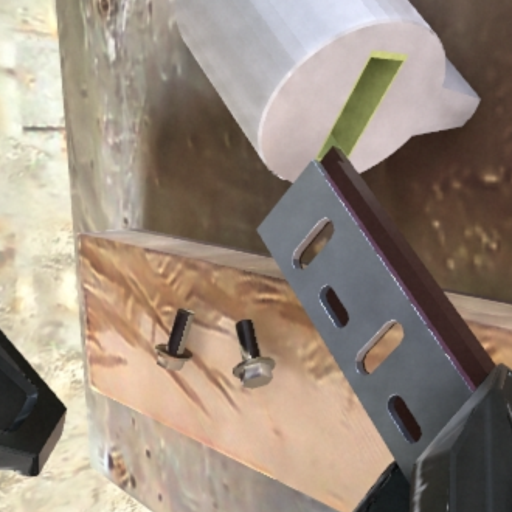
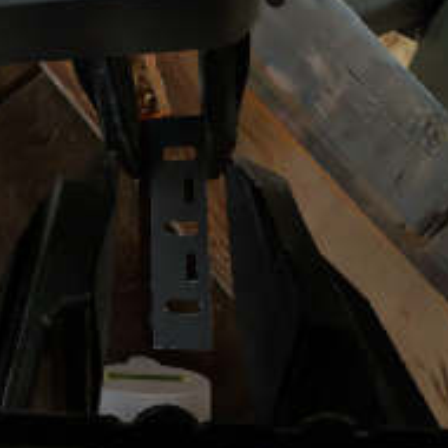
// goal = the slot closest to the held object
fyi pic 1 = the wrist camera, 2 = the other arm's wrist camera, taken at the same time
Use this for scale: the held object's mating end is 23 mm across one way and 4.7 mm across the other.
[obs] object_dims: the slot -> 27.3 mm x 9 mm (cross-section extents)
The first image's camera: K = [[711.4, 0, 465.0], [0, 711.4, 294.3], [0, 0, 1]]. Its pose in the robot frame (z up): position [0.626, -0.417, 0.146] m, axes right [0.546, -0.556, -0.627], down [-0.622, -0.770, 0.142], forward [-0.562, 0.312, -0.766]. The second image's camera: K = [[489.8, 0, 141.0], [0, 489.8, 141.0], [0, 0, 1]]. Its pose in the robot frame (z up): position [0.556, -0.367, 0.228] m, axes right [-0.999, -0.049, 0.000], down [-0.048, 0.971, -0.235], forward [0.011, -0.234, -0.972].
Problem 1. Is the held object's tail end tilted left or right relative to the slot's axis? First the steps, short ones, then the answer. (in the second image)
Leading end at (177, 347)
50 mm back along its center line: (173, 192)
If it were straight, that would be at (181, 193)
The difference has a component of 8.6 px left
At about 2.91 px/mm, that's 8.6 / 2.91 = 3.0 mm
Its tail end leans asin(3.0 / 50) = 3° that way, so its leading end points right
So: Left
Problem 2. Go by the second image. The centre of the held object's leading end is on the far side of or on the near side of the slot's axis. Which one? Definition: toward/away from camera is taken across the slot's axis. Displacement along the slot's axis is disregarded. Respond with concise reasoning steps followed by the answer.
The second image: leading end at (177, 347), slot at (146, 377)
The first image: leading end at (297, 189), slot at (358, 110)
Let g be the gap along the axis, d the offset away from the second image's camera, and s the offset to the right in the second image
s ≈ 10.1 mm
In the second image it looks 9.2 mm out along the axis: 0.98 g + 0.21 d - 0.01 s = 9.2
In the first image it looks -18.6 mm across the axis (right is positive): 0.52 d - 0.85 s = -18.6
Solving: g = 13.6 mm, d = -19.3 mm
So: Near side
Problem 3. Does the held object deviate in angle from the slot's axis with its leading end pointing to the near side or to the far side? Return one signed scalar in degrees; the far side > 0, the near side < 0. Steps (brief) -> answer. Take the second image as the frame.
If it were straight, the held object would be seen about 81° from end-on
It's seen about 76° from end-on
Its tail end leans 81 - 76 = 5° to the near side, so its leading end points to the far side
So: 5
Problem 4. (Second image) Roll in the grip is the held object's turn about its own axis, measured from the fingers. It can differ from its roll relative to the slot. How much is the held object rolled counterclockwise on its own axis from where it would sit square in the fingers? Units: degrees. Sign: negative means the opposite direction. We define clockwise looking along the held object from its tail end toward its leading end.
-5
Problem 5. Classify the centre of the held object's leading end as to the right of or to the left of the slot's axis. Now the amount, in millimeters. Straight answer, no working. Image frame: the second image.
10.1 mm right
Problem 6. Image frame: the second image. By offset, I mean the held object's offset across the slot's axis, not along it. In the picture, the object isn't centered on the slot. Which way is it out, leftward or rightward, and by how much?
Rightward, 10.1 mm
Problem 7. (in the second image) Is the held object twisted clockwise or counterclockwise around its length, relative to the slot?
Clockwise
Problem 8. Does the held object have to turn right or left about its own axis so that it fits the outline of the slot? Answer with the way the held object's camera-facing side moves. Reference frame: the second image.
Right
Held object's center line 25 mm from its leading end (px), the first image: (359, 284)
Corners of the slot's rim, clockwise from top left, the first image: (370, 57), (403, 60), (347, 157), (316, 157)
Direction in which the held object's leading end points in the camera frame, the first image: [-0.54, -0.74, 0.40]
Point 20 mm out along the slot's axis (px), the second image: (148, 317)
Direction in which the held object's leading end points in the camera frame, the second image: [0.01, 0.99, -0.16]
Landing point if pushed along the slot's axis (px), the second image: (175, 393)
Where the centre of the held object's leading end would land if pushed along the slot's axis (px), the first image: (265, 140)
